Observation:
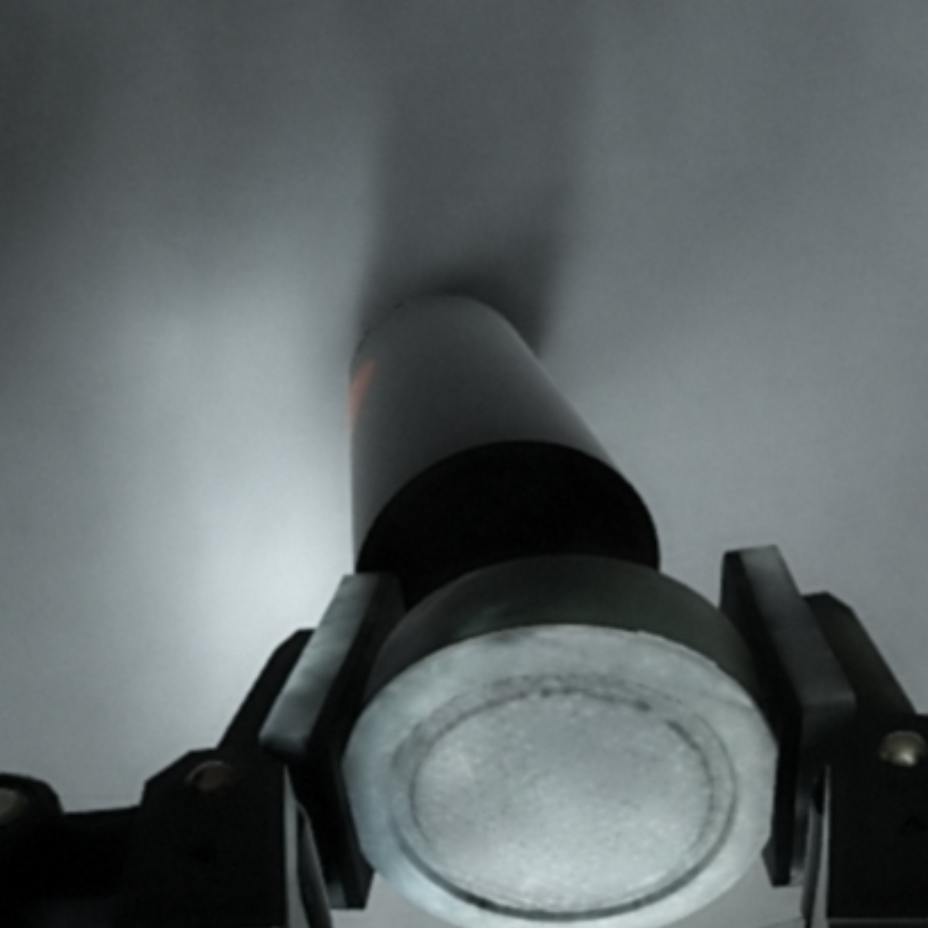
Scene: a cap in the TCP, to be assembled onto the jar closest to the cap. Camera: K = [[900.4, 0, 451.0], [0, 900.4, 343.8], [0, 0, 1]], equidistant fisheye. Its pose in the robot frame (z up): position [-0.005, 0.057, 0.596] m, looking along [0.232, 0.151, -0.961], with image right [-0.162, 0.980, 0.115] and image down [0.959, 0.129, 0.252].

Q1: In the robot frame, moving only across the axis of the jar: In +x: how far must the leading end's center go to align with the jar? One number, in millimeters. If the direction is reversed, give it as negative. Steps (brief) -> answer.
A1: Move right ≈ -0.2 mm, along [-0.46, 0.89, 0.00]
Move away from the camera ≈ -0.6 mm, along [0.89, 0.46, 0.00]
x: -0.2 × -0.46 + -0.6 × 0.89 = -0.4 mm
Final answer: -0.4

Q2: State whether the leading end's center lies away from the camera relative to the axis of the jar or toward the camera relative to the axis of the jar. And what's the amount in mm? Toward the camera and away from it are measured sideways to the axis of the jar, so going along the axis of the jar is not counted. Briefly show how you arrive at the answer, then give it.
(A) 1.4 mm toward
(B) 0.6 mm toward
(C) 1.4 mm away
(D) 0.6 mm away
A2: Leading end at (563, 727), jar at (511, 585)
Gap along the axis ≈ 28.8 mm
Pushed straight on, it lands at (513, 589)
Its miss has a component of 4.1 px away from the camera
Scale that way ≈ 6.53 px/mm
Offset = 4.1 / 6.53 = 0.6 mm
Final answer: D

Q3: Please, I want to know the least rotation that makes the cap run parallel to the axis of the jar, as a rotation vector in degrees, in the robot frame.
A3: [-13, -2, 0]

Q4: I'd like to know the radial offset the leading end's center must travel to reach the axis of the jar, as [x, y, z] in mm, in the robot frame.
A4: [-0.5, -0.5, 0.0]

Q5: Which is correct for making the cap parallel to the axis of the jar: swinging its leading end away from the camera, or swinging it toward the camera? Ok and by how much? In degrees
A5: toward, 5°

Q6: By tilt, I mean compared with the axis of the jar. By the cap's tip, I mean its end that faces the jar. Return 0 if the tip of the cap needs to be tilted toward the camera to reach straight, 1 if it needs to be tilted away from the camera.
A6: 0

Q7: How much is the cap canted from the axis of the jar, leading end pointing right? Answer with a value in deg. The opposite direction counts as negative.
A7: 13

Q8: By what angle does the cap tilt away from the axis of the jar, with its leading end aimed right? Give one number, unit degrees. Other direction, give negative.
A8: 13

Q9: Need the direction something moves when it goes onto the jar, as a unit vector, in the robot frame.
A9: [0.00, 0.00, -1.00]
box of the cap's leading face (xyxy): [366, 555, 761, 859]
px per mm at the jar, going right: 7.8
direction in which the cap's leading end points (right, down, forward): [0.12, -0.25, 0.96]
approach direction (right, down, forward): [-0.12, -0.25, 0.96]
